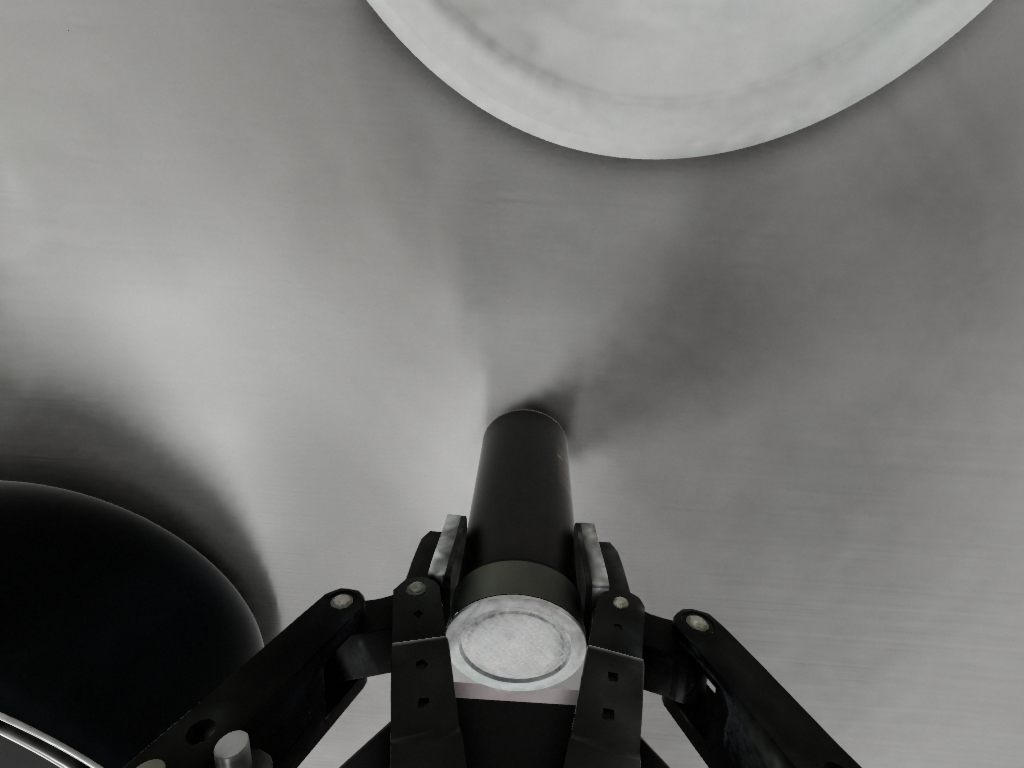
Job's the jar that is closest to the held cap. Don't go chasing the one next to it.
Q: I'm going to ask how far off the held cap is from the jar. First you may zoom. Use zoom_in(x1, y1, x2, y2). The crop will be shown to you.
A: zoom_in(380, 470, 630, 720)
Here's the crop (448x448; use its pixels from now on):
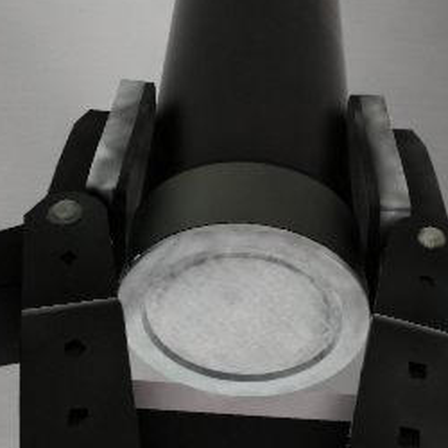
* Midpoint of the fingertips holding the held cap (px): (250, 121)
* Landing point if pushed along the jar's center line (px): (246, 226)
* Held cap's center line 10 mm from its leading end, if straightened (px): (242, 302)
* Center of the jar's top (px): (247, 240)
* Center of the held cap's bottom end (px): (245, 249)
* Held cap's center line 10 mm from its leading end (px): (242, 302)

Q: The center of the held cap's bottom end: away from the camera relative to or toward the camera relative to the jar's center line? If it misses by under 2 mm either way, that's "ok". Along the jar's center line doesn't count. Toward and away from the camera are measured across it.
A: Toward

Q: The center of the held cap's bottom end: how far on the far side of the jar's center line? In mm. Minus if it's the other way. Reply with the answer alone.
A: -3.5
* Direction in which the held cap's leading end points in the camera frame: [0.05, -0.45, 0.89]
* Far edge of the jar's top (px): (244, 314)

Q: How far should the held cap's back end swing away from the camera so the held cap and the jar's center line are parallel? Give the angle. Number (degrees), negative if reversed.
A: 0.7
